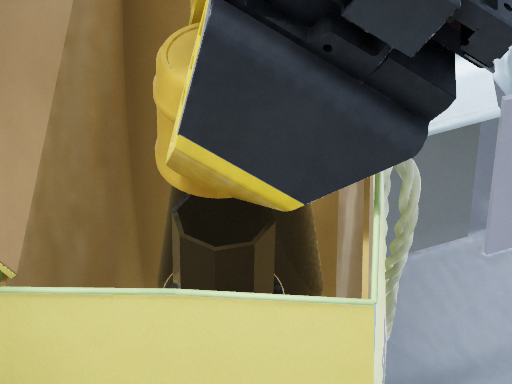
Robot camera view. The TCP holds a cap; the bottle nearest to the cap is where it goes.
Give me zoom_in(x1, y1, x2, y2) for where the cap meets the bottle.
zoom_in(100, 70, 320, 290)
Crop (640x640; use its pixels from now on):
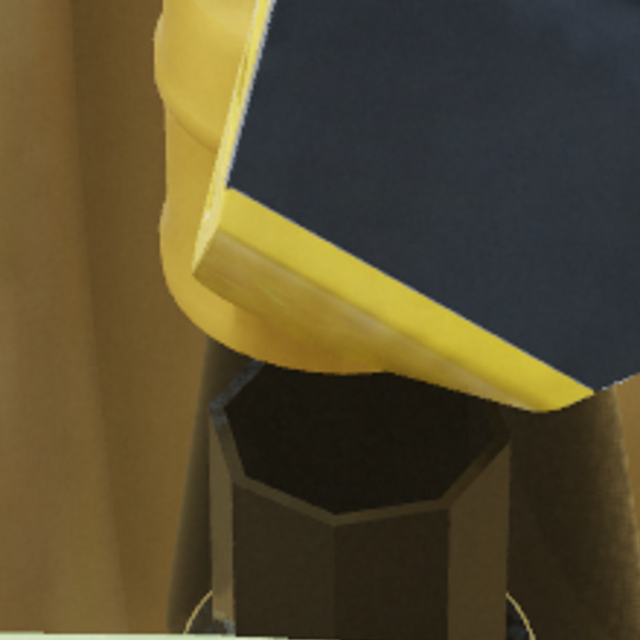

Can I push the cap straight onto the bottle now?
Not yet. Shift the cap 1 mm to the right and 5 mm toward the viewer. Then guide it straight on.

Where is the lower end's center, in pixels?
(346, 254)

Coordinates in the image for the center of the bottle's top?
(360, 422)

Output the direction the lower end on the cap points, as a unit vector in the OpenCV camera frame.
[-0.01, 0.76, 0.65]

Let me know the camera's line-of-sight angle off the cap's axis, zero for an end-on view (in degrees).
51

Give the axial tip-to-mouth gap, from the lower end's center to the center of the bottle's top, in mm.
16

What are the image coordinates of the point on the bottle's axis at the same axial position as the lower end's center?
(358, 290)

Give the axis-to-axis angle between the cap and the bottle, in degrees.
1
